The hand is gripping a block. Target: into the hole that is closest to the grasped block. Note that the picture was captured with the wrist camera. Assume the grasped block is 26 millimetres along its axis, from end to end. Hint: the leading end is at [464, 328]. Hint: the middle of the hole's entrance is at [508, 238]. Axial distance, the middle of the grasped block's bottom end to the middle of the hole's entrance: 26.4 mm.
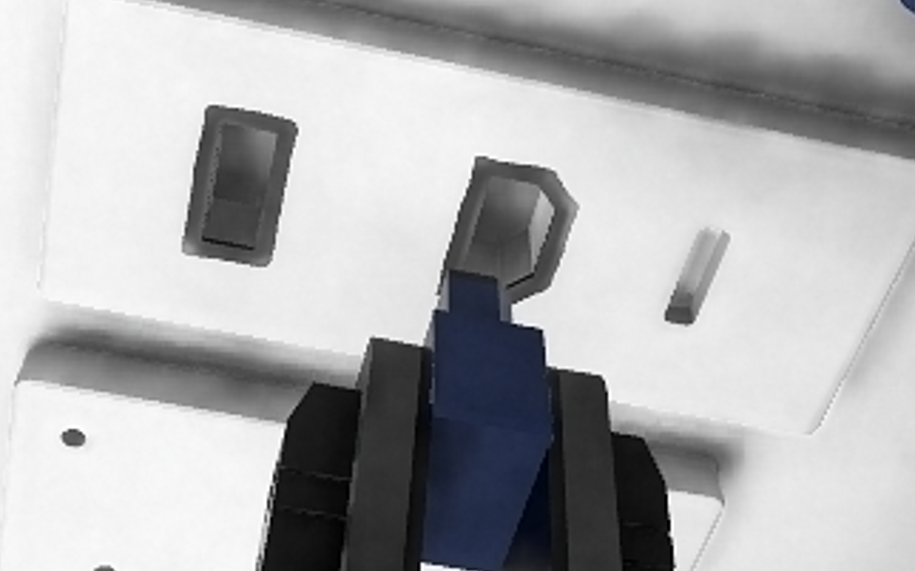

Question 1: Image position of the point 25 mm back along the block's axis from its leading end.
[467, 490]
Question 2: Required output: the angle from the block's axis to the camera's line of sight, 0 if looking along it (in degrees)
41°
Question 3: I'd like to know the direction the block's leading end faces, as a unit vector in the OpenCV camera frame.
[0.01, -0.55, 0.84]
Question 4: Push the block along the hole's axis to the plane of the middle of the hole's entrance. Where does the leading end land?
[460, 201]
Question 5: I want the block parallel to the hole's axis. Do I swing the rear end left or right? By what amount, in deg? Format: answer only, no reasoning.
0°
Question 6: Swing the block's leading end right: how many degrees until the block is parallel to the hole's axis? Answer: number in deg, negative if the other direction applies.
0
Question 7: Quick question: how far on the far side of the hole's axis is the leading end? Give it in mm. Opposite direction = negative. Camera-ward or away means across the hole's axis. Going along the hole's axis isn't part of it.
-6.5
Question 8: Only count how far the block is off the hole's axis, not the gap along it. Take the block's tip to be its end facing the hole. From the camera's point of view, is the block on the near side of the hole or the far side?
The near side.
